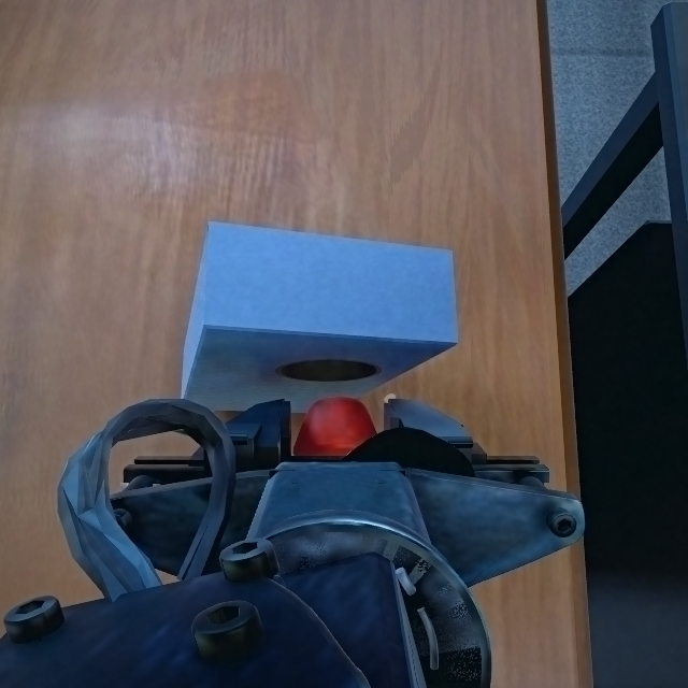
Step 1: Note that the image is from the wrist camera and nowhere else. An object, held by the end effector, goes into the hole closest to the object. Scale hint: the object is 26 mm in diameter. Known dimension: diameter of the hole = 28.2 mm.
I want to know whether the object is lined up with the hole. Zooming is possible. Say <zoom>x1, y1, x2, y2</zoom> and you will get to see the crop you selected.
<zoom>230, 310, 460, 540</zoom>
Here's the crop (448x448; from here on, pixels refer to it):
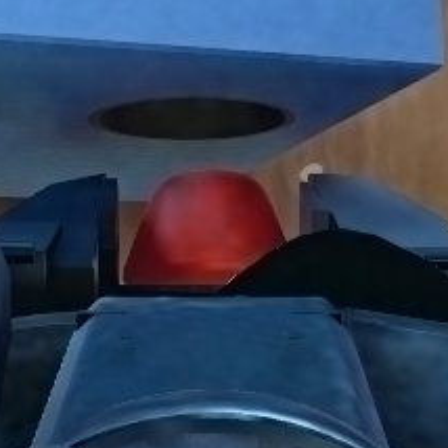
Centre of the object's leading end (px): (209, 175)
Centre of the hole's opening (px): (191, 120)
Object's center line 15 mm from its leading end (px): (210, 273)
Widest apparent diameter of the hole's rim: 190 px
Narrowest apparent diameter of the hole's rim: 41 px
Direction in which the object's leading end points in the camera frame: [-0.01, -0.94, 0.34]
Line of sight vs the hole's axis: 78 degrees
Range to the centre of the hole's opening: 17.4 cm
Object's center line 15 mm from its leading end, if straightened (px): (210, 274)
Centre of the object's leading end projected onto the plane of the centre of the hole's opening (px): (209, 131)
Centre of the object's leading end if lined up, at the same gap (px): (192, 166)
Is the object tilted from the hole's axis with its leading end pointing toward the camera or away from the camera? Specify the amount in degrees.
Away, 5 degrees
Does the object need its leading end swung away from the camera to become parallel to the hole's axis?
No
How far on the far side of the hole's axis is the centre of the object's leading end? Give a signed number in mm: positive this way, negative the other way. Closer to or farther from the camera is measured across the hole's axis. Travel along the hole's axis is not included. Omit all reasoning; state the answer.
7.7
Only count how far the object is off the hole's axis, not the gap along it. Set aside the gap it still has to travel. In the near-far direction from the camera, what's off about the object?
It's too far from the camera.
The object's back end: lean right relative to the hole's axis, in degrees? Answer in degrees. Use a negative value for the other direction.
0
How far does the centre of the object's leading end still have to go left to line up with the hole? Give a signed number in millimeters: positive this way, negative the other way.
2.6
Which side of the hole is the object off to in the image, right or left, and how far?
Right, 2.6 mm
